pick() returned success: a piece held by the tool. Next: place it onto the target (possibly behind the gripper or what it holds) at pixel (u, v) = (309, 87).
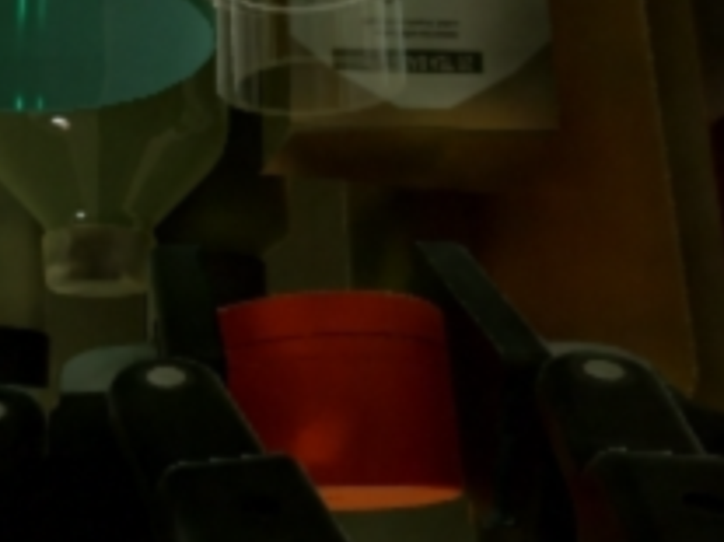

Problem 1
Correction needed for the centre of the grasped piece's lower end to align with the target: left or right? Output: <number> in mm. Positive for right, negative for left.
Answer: 0.4
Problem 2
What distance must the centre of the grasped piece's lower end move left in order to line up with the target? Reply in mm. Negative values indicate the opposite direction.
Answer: -0.4
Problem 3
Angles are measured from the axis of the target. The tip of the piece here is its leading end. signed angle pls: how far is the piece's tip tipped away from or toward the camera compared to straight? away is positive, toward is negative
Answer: +5°
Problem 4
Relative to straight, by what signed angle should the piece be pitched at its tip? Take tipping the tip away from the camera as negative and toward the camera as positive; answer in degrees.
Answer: +5°
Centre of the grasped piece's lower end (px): (317, 321)
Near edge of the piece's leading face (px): (315, 290)
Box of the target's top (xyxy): [217, 54, 404, 116]
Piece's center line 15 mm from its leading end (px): (328, 438)
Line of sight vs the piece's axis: 77 degrees
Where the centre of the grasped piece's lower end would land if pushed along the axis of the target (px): (306, 87)
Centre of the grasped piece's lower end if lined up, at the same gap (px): (321, 321)
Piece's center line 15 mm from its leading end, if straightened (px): (323, 439)
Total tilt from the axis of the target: 6 degrees
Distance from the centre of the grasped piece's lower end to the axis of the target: 0.5 mm
